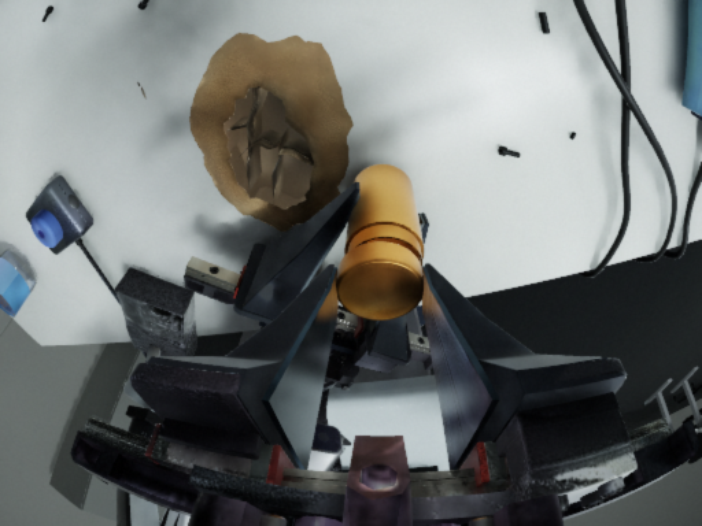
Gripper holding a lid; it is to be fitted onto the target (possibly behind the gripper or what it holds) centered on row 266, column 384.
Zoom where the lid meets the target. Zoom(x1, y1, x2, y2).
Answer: zoom(320, 190, 470, 340)
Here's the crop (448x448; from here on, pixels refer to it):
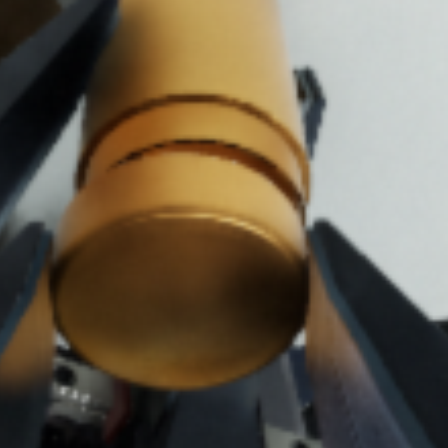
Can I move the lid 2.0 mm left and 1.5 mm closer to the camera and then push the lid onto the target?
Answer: Not yet. That move goes the wrong way. Shift the lid 2.0 mm right and 1.5 mm closer to the camera. Then push it straight on.
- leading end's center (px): (179, 253)
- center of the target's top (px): (193, 229)
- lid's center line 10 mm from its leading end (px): (180, 308)
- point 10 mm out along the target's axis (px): (194, 283)
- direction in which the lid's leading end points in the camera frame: [0.06, -0.65, 0.75]
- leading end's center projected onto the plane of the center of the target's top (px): (179, 237)
